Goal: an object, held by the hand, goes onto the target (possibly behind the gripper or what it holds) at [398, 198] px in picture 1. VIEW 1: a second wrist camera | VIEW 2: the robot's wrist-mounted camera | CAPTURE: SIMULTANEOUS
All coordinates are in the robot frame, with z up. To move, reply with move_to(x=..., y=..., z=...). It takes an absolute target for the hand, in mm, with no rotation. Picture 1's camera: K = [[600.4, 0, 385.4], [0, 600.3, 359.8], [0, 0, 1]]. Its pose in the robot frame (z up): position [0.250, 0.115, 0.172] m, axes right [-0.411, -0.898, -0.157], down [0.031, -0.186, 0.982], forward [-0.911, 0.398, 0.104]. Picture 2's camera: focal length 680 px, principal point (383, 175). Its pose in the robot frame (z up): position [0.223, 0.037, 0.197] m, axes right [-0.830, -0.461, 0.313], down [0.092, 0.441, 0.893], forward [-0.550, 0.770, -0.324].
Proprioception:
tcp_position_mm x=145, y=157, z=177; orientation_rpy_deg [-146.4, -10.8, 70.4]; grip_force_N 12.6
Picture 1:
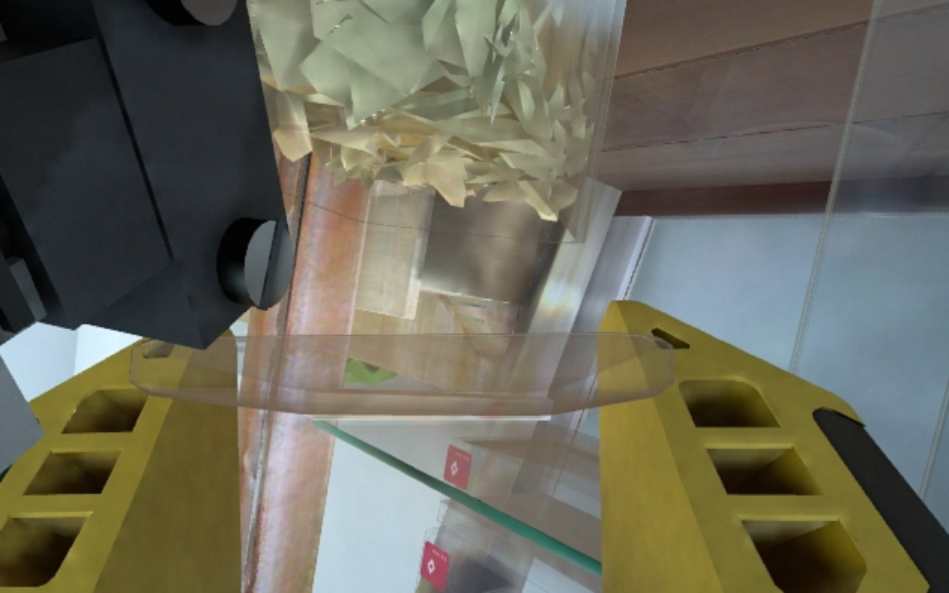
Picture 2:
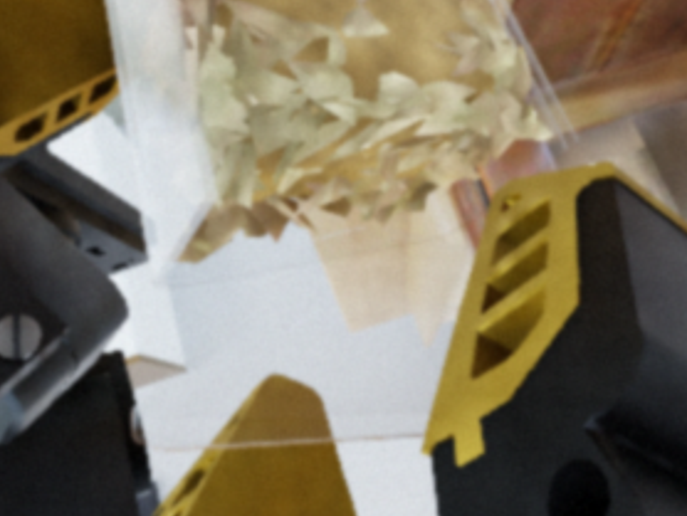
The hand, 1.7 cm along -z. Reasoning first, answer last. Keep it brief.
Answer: Now at x=145, y=157, z=177
Move by x=0, y=0, z=-17
x: 145 + 0 = 145
y: 157 + 0 = 157
z: 177 - 17 = 160
=> move_to(x=145, y=157, z=160)
